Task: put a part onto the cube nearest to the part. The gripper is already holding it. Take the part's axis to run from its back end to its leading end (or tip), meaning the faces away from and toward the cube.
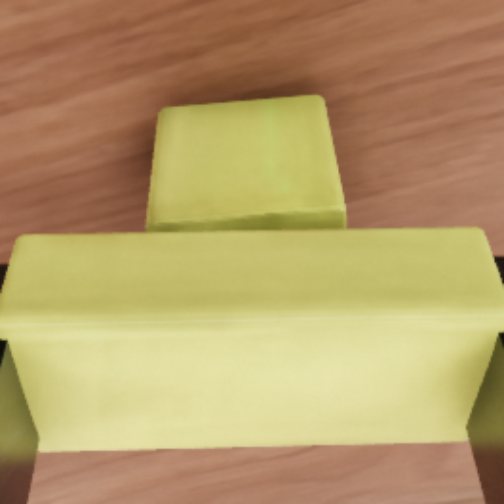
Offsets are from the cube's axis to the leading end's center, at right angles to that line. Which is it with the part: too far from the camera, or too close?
Too close to the camera, 5.0 mm.

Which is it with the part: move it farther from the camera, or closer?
Move it farther from the camera, 5.0 mm.

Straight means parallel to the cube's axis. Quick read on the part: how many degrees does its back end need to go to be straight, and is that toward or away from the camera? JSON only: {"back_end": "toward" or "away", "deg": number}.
{"back_end": "toward", "deg": 4}

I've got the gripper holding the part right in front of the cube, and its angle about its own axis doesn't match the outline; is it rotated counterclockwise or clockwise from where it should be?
It's rotated 5° clockwise from where it should be.

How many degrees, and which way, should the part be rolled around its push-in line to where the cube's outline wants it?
5° counterclockwise.

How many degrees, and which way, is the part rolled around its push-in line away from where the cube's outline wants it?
5° clockwise.
